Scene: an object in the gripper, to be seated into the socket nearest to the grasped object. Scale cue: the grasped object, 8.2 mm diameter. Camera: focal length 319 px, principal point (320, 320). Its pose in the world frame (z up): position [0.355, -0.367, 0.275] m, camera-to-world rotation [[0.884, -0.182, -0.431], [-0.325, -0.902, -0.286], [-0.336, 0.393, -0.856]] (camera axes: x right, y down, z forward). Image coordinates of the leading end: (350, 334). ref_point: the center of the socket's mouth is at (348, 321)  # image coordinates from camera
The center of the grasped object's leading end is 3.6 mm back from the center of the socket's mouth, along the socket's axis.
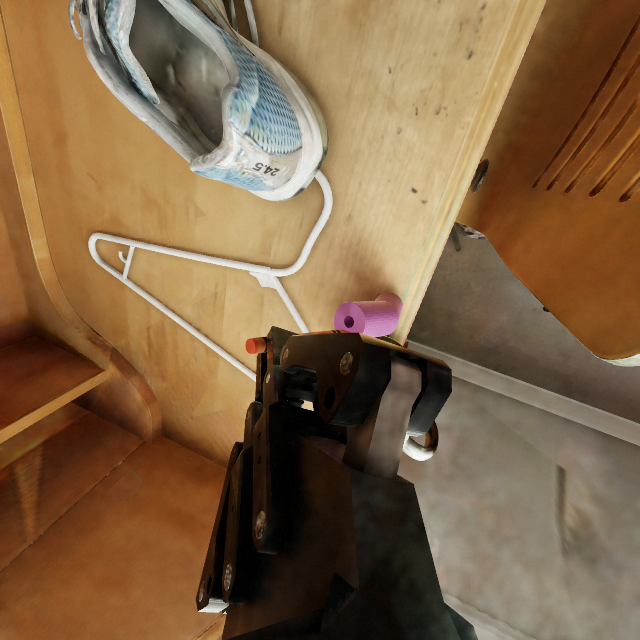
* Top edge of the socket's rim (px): (348, 315)

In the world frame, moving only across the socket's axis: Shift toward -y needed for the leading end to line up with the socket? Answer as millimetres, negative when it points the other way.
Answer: -8

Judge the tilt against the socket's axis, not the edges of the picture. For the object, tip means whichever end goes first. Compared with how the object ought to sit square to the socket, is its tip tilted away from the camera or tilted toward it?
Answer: Away from the camera

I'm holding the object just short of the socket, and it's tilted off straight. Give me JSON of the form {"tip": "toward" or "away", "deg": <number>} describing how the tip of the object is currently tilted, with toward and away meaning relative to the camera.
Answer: {"tip": "away", "deg": 2.5}
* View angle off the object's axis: 34.7 degrees
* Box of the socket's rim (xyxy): [344, 315, 353, 327]
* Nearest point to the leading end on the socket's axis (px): (345, 322)

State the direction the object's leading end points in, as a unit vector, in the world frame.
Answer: [0.24, -0.40, -0.89]
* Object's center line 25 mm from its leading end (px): (328, 336)

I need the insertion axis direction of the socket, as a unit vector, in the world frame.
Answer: [0.28, -0.38, -0.88]

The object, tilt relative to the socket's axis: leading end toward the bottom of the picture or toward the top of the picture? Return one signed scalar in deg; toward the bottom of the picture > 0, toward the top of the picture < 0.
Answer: +1.2

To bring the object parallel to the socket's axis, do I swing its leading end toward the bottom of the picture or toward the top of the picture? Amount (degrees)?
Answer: 1.2 degrees up
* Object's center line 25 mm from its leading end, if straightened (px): (327, 337)

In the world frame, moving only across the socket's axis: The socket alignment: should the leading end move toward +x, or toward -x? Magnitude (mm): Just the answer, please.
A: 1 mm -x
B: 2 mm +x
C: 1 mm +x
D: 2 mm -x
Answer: D
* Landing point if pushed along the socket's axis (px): (353, 333)
